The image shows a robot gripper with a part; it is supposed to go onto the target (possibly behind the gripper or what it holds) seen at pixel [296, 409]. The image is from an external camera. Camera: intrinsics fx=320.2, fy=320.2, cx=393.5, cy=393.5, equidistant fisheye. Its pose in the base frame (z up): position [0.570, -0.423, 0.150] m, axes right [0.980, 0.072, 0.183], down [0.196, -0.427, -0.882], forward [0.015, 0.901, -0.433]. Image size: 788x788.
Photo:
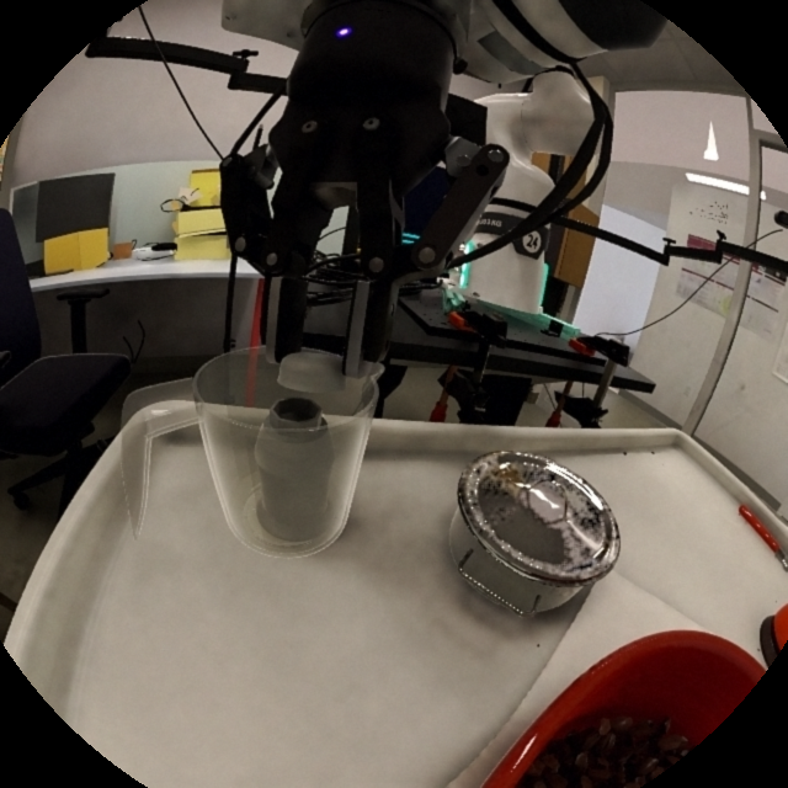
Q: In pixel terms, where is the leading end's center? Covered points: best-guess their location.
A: [312, 382]
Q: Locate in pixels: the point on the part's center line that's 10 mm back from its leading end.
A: [314, 359]
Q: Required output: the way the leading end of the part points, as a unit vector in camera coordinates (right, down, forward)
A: [-0.15, 0.95, 0.26]
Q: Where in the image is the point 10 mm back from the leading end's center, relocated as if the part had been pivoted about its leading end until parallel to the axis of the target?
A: [314, 360]
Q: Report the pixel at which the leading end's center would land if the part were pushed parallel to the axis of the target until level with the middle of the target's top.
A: [310, 412]
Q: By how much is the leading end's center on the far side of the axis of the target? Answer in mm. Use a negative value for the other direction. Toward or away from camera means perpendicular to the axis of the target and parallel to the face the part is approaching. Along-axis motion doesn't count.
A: -2
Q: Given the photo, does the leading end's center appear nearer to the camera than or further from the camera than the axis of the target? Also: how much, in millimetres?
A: nearer, 2 mm
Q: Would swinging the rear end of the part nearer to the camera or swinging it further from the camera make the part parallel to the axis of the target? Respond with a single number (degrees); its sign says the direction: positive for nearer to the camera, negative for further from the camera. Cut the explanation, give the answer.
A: 11
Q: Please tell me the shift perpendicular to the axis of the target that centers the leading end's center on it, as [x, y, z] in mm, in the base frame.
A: [-6.7, 0.1, 0.0]
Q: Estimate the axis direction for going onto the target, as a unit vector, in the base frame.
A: [0.00, 0.00, -1.00]
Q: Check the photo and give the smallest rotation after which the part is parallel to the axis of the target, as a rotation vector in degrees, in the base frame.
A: [11, 3, 0]
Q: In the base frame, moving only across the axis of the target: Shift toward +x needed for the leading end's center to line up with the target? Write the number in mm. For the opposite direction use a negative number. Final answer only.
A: -7
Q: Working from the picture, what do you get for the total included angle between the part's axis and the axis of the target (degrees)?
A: 11°
